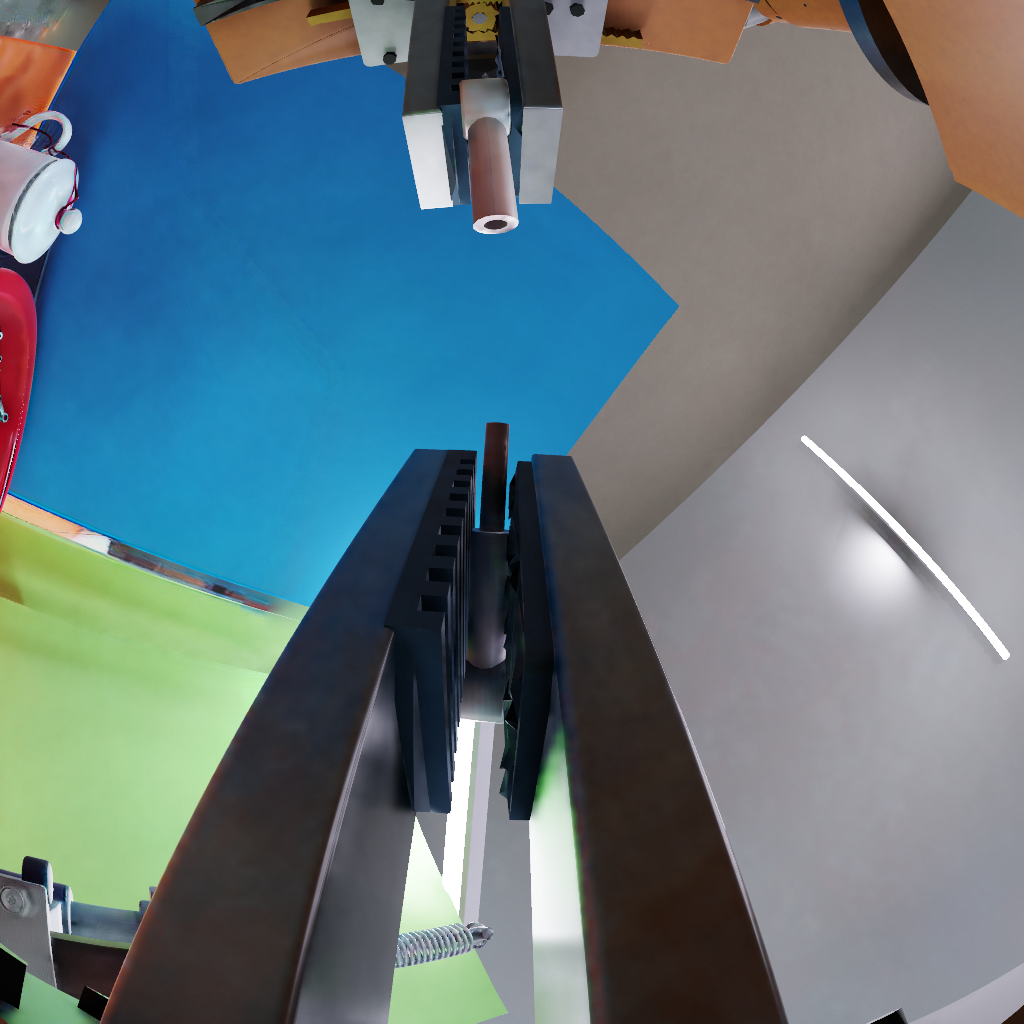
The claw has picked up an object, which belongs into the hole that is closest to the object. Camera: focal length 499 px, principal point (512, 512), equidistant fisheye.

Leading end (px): (497, 421)
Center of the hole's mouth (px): (495, 224)
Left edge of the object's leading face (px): (485, 421)
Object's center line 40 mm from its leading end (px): (483, 700)
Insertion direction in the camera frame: [-0.04, -1.00, -0.08]
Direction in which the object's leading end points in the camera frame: [0.06, -1.00, -0.07]
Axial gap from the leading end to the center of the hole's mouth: 0.0286 m
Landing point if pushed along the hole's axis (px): (489, 230)
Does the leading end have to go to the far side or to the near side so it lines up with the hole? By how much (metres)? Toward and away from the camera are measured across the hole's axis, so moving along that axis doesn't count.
Near side, 0.0021 m
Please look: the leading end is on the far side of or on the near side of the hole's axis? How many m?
Far side, 0.0021 m
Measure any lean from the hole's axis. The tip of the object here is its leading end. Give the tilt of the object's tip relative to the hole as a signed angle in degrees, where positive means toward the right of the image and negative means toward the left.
+6°
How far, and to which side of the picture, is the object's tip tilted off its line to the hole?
6° to the right
